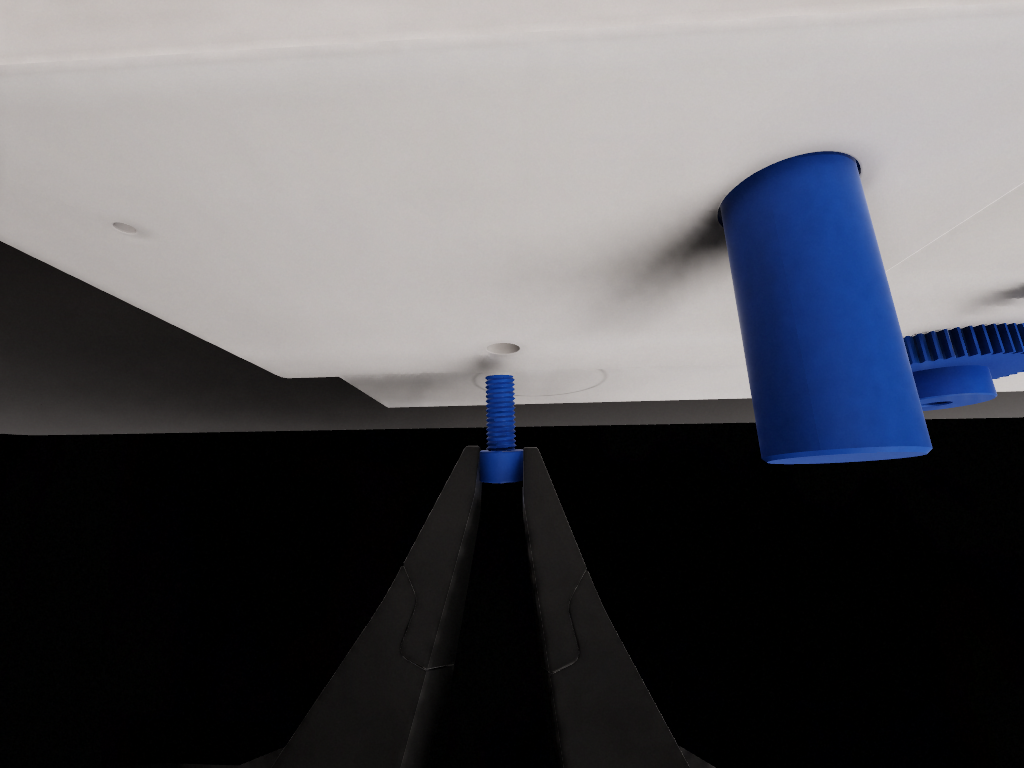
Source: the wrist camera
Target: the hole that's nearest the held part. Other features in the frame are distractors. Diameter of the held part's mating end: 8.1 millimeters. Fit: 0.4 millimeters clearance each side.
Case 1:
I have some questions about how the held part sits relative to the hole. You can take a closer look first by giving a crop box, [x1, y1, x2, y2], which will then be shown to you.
[390, 290, 600, 500]
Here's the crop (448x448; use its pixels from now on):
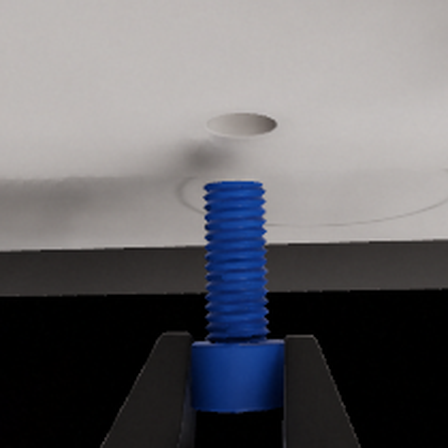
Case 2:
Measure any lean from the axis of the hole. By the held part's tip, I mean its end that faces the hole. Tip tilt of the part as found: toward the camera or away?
As found, the tip is tilted 9.4° toward the camera.
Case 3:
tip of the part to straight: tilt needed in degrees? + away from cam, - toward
+9.4°
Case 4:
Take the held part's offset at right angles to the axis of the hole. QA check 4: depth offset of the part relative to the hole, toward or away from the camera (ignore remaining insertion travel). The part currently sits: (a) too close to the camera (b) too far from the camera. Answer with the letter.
b
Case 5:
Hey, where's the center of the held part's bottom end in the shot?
(234, 184)
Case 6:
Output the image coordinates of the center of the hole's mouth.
(241, 126)
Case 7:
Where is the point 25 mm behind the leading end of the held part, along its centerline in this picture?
(238, 379)
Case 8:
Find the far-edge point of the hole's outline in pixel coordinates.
(241, 137)
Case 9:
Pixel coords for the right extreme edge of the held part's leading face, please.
(266, 184)
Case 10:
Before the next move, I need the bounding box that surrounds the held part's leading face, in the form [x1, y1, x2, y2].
[202, 181, 266, 188]
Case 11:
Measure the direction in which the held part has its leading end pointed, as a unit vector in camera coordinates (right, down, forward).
[-0.02, -0.99, 0.10]
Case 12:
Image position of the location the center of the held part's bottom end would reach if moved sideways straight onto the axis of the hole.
(241, 178)
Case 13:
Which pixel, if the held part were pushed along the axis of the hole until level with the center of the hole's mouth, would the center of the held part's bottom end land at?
(234, 133)
